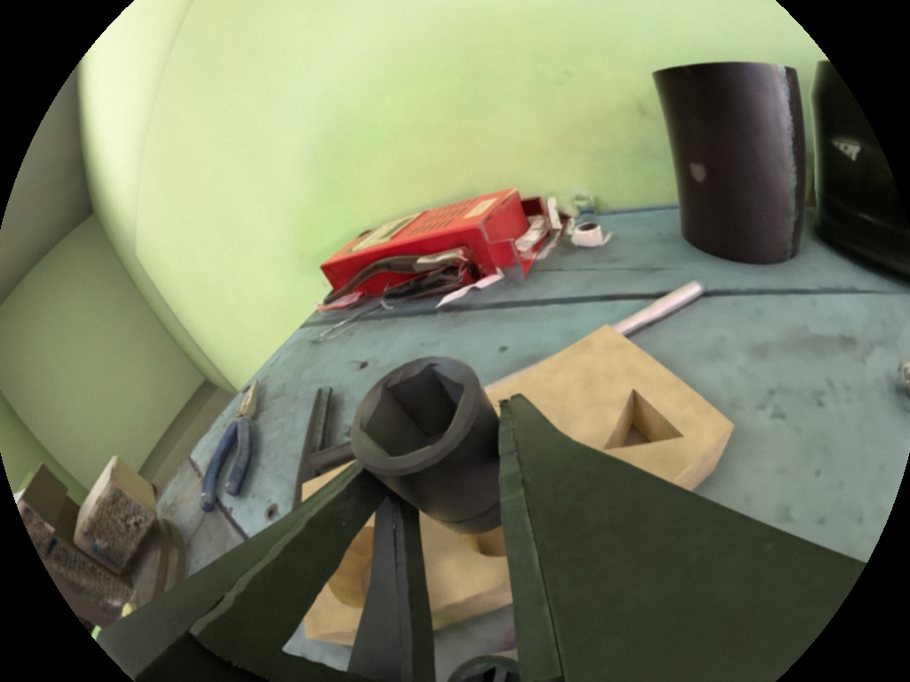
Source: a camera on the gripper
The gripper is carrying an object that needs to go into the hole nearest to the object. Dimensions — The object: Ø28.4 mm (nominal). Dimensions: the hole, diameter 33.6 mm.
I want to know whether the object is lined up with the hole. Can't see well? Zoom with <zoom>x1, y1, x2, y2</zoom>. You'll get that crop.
<zoom>350, 340, 620, 610</zoom>
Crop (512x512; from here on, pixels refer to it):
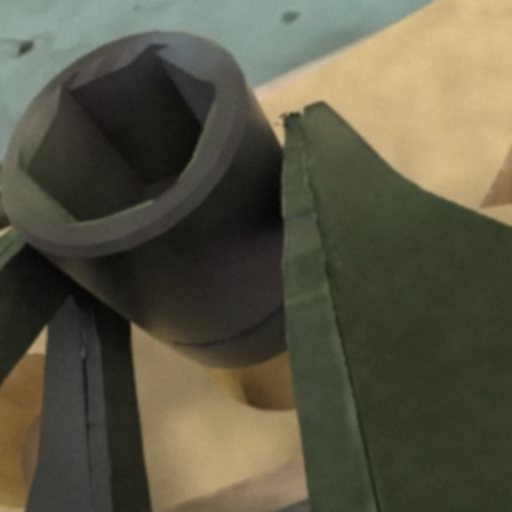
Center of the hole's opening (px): (286, 320)
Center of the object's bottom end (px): (239, 278)
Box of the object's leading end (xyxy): [151, 195, 336, 371]
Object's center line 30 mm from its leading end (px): (146, 170)
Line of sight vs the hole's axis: 27°
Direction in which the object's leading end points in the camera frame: [0.39, 0.72, 0.58]
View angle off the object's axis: 31°
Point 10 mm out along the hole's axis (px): (269, 298)
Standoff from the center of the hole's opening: 22.2 mm
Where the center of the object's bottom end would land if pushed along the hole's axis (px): (282, 330)

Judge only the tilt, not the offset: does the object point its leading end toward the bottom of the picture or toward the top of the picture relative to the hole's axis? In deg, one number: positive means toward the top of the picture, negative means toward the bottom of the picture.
2

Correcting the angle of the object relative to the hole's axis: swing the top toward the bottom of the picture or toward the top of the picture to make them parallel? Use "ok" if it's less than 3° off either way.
ok

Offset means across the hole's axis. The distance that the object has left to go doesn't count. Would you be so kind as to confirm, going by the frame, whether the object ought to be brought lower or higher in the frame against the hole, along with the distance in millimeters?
Higher, 1.8 mm

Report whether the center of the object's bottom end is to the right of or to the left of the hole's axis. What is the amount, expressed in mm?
Left, 0.9 mm

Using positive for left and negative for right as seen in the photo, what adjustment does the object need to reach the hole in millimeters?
-0.9 mm
